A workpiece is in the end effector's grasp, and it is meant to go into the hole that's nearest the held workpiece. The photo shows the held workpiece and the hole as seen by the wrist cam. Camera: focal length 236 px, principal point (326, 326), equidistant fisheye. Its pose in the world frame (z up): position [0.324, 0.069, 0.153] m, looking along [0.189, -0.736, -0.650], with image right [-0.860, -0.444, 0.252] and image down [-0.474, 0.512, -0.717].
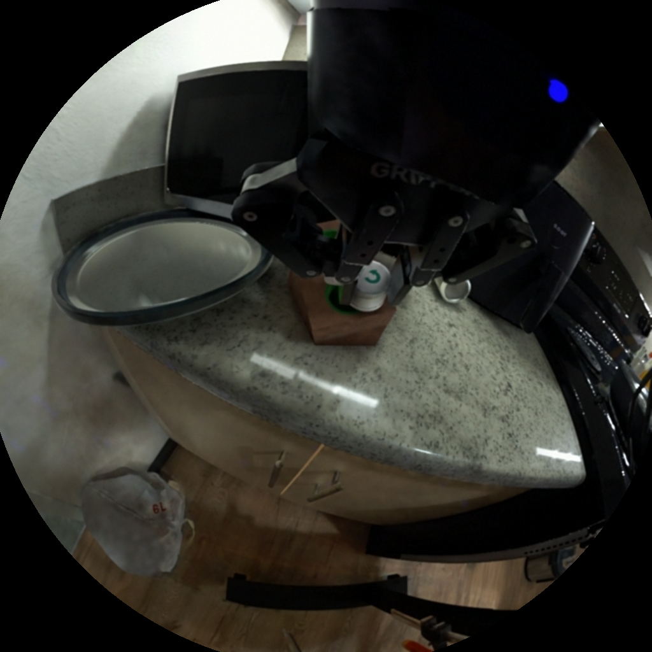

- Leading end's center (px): (364, 293)
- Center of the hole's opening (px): (348, 293)
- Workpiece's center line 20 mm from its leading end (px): (369, 278)
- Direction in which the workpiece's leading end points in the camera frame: [-0.02, 0.41, 0.91]
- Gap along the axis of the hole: 7.3 mm
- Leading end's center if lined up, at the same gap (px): (349, 288)
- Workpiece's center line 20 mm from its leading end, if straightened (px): (368, 280)
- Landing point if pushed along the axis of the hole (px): (363, 297)
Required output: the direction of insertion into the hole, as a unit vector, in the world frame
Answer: [0.00, -0.55, -0.84]
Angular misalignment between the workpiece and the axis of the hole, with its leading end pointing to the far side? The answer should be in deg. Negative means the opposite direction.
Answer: -6
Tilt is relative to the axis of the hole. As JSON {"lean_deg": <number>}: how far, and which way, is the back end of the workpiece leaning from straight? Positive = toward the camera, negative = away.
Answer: {"lean_deg": -6}
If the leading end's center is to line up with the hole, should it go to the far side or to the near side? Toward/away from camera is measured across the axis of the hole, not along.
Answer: Far side
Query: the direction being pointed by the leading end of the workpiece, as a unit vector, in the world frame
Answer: [-0.01, -0.45, -0.89]
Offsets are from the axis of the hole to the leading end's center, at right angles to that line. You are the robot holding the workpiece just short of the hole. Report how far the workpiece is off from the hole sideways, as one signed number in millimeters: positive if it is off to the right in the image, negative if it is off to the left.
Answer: +12.2 mm
